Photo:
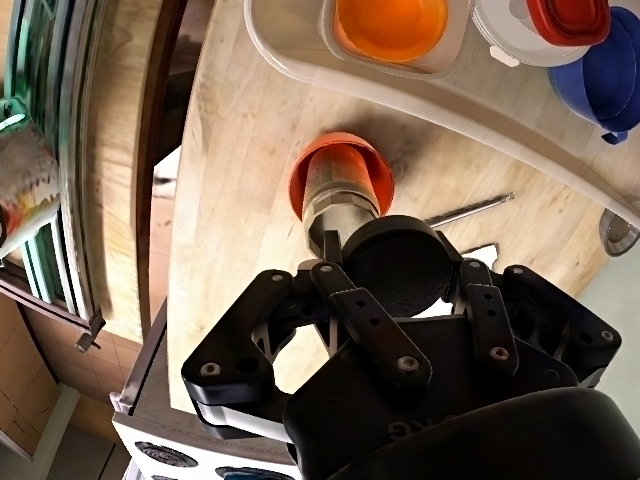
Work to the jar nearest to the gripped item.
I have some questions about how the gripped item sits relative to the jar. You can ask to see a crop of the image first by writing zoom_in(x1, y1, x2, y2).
zoom_in(240, 140, 500, 400)
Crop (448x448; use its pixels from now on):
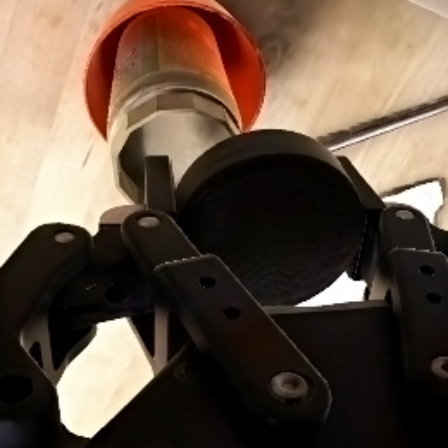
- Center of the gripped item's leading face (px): [261, 210]
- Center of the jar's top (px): [179, 168]
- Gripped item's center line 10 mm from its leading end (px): [268, 231]
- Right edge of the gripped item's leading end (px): [347, 190]
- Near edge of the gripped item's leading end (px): [247, 128]
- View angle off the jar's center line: 33 degrees
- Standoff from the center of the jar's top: 31.7 mm
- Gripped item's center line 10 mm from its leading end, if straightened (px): [268, 234]
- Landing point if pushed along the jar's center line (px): [242, 149]
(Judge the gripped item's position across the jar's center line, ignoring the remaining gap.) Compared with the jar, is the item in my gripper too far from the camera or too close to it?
It's too close to the camera.
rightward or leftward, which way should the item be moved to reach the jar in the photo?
leftward
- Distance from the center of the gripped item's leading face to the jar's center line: 20.7 mm
